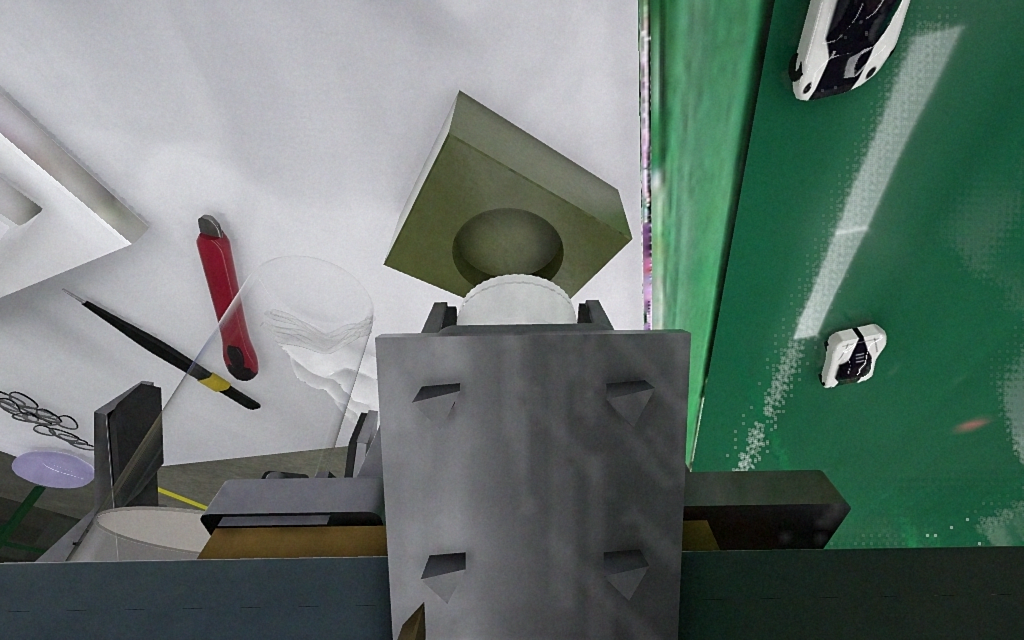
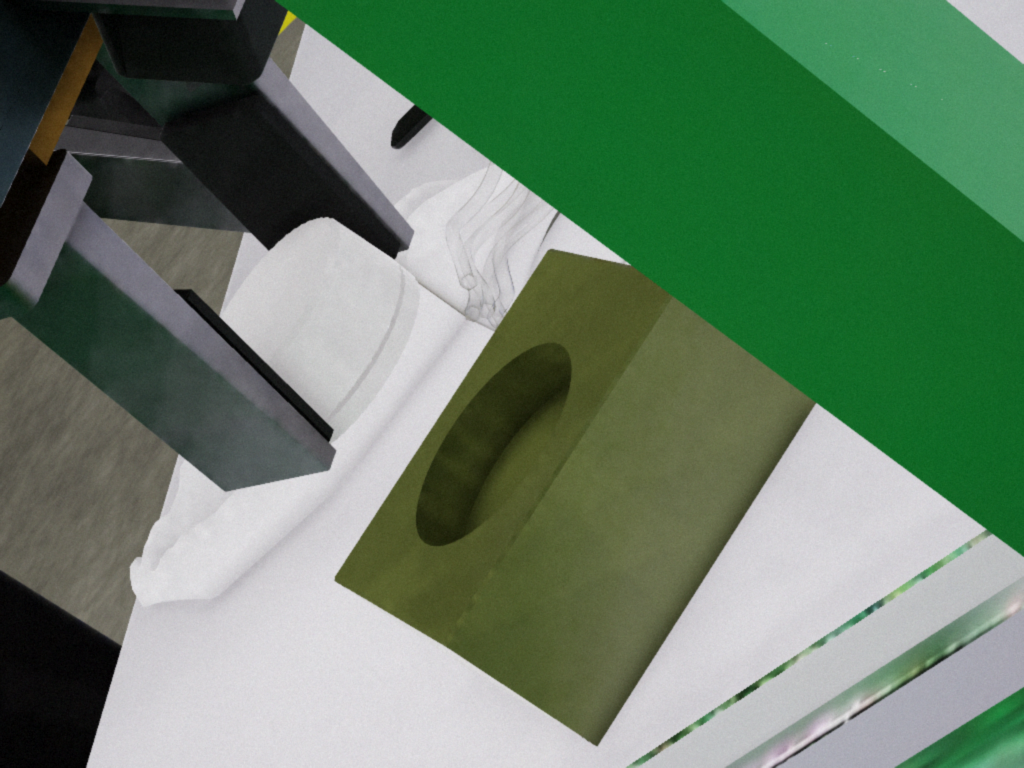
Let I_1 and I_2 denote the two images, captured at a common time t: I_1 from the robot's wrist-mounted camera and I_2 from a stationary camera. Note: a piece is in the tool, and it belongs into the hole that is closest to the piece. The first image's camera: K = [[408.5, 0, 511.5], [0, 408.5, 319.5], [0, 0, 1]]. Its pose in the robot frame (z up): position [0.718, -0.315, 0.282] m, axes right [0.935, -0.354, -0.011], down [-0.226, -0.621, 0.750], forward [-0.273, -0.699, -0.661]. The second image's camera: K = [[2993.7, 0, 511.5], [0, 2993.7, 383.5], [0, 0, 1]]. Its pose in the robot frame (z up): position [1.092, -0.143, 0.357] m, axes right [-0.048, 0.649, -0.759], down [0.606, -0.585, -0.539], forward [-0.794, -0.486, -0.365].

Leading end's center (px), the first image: (516, 317)
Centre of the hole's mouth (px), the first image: (507, 256)
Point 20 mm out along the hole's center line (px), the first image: (506, 293)
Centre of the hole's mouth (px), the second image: (492, 443)
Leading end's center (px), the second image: (349, 365)
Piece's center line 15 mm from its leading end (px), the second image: (280, 319)
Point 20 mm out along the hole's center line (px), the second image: (404, 382)
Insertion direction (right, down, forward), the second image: [0.76, 0.54, 0.37]
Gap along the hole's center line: 30.6 mm
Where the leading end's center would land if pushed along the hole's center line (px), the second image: (484, 460)
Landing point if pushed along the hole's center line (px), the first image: (516, 257)

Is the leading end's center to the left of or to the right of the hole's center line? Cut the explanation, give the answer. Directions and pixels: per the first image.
Right

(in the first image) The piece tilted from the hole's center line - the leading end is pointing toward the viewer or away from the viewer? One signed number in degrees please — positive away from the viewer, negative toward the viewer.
1

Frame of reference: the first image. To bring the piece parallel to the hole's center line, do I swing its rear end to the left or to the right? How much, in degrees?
Left, 1°

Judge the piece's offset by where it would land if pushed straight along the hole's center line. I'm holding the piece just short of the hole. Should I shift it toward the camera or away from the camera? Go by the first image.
I should shift it toward the camera.

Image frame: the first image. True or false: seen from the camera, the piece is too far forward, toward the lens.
False

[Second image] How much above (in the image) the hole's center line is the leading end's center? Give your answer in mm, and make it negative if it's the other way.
-3.2

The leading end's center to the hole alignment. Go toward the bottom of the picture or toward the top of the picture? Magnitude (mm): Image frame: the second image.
Up, 3.2 mm
